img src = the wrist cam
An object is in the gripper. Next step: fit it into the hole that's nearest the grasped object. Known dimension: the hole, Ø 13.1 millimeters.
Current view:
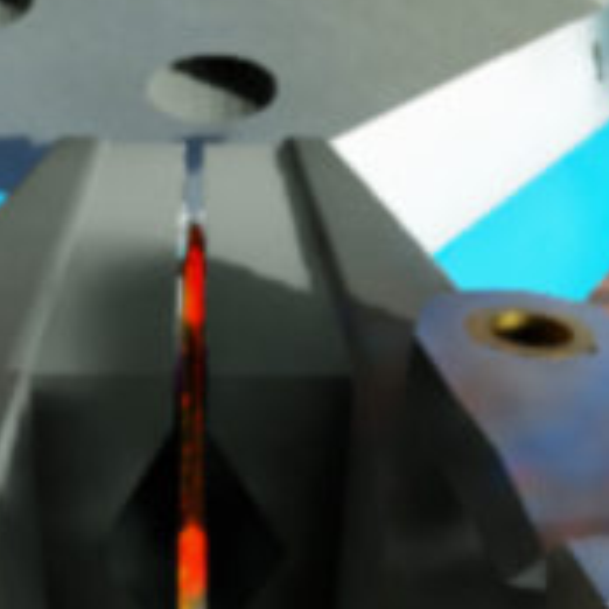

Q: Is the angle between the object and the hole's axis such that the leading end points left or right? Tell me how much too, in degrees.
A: 1 deg right
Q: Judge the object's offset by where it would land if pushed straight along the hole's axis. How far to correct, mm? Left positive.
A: -1.8 mm
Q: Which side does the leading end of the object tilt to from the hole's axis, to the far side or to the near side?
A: Near side
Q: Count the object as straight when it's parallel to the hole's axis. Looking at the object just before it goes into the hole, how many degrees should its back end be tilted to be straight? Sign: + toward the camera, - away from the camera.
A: +19°
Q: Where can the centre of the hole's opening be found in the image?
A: x=212, y=90
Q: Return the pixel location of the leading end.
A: x=195, y=223
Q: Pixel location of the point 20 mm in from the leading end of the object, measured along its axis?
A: x=194, y=432
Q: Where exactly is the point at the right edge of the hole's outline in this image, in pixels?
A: x=278, y=90
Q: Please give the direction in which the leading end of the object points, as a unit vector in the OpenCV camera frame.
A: [0.00, -1.00, -0.08]
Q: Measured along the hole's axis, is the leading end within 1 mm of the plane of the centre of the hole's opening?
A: No
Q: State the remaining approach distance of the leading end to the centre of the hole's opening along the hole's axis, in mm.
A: 14.6 mm
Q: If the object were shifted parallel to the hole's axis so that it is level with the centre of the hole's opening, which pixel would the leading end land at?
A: x=194, y=93
